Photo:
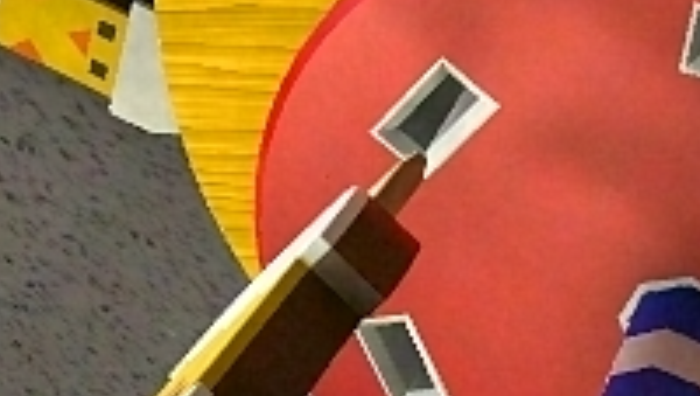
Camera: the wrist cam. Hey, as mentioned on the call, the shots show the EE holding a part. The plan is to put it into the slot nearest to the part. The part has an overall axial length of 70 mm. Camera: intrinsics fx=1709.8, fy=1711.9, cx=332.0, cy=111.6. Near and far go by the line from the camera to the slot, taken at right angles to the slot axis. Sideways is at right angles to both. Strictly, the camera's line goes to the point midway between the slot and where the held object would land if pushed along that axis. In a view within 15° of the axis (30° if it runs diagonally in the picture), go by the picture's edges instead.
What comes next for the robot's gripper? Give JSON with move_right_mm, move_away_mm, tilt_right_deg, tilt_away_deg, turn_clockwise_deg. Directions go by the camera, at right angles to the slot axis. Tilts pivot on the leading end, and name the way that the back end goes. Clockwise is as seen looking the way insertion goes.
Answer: {"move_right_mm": -0.3, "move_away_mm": 0.2, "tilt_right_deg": 4, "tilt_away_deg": 2, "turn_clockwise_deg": -2}
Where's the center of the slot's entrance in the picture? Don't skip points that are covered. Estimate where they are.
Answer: (433, 119)
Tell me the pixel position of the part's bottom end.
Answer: (402, 174)
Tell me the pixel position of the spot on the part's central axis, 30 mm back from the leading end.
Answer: (272, 340)
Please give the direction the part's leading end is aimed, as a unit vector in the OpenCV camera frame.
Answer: [0.42, -0.46, 0.78]
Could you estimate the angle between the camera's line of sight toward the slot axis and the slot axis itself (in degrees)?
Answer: 38°
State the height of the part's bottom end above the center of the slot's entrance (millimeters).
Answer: 10.8 mm
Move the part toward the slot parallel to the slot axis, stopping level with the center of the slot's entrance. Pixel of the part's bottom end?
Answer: (436, 119)
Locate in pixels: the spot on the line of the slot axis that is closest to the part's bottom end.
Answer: (399, 174)
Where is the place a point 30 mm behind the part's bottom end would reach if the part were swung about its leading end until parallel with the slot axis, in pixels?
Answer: (287, 358)
